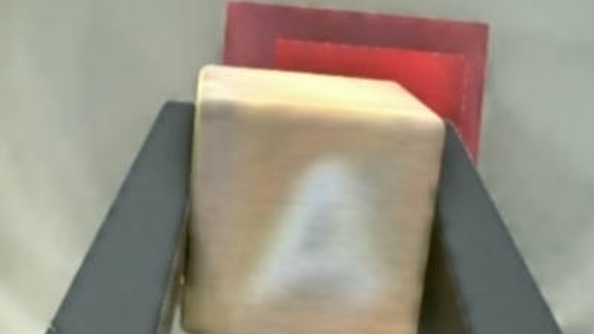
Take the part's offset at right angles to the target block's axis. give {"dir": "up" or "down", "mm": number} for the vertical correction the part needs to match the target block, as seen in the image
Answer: {"dir": "up", "mm": 4}
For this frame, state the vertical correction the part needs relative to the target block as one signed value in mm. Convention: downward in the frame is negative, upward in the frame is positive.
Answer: +4 mm
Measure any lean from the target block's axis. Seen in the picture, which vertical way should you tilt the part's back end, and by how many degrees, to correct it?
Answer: Up, 12°
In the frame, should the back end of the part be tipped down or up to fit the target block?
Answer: up
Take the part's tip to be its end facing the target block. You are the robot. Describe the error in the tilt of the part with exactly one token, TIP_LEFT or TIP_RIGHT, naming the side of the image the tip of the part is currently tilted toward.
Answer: TIP_LEFT
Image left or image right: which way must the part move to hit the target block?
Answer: Image right
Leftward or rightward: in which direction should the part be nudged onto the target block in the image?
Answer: Rightward
